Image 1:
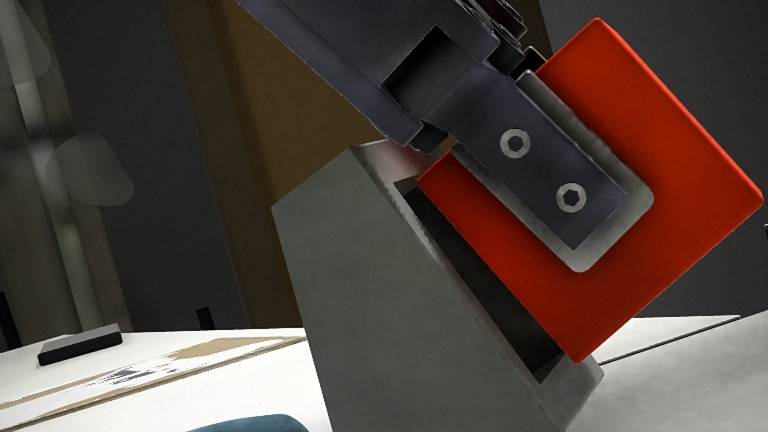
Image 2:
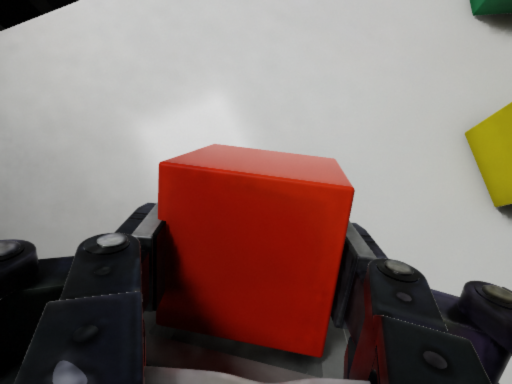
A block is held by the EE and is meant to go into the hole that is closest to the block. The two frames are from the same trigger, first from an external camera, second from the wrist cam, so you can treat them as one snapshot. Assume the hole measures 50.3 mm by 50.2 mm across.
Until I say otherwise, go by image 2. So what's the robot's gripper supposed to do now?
Swing the block's back end 4.0 degrees to the right and 5.3 degrees further from the camera, pivoting on its leading end. Shift the block 2 mm nearer to the camera. Then guide it straight in.
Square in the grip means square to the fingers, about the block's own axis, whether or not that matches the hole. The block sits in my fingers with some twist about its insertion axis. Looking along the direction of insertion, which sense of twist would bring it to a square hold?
Counterclockwise
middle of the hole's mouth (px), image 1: [488, 268]
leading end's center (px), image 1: [510, 265]
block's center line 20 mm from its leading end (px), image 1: [580, 202]
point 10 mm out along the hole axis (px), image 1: [525, 241]
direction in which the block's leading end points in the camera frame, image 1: [-0.73, 0.66, 0.17]
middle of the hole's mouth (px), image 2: [247, 308]
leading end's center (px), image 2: [250, 294]
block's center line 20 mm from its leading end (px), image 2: [256, 243]
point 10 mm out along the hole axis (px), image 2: [252, 282]
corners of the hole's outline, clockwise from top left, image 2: [201, 265], [313, 291], [323, 378], [147, 333]
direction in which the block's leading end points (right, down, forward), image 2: [-0.10, 0.96, 0.26]
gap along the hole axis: 4 mm
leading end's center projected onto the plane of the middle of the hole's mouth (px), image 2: [248, 304]
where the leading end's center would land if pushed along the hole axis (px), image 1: [494, 276]
